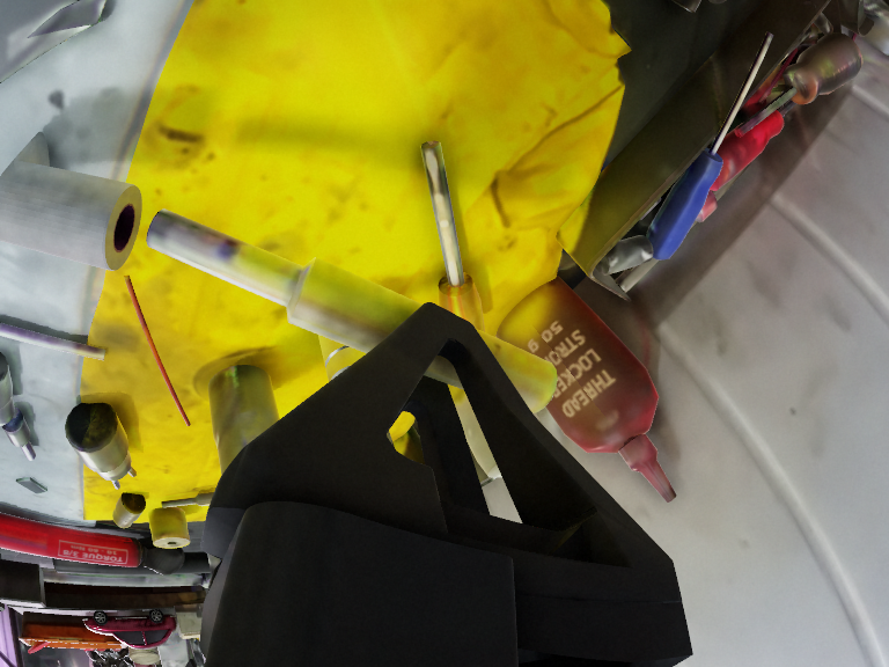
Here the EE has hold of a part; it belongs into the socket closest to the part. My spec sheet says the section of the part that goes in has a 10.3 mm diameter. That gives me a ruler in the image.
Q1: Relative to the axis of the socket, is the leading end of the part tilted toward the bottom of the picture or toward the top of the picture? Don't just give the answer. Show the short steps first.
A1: Leading end at (154, 226)
50 mm back along its center line: (334, 303)
If it were straight, that would be at (344, 275)
The difference has a component of 29.1 px toward the bottom of the picture
At about 4.03 px/mm, that's 29.1 / 4.03 = 7.2 mm
Its rear end leans asin(7.2 / 50) = 8° that way, so its leading end points toward the top of the picture
=> up
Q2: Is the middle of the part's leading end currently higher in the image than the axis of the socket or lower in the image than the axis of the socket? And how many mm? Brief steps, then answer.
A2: Leading end at (154, 226), socket at (124, 228)
Gap along the axis ≈ 7.4 mm
Pushed straight in, it lands at (129, 220)
Its miss has a component of 8.5 px toward the top of the picture
Scale that way ≈ 4.19 px/mm
Offset = 8.5 / 4.19 = 2.0 mm
=> 2.0 mm higher
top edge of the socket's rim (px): (130, 205)
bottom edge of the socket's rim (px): (118, 251)
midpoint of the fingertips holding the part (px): (433, 341)
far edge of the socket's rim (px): (132, 229)
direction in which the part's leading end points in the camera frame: [-0.84, -0.36, -0.40]
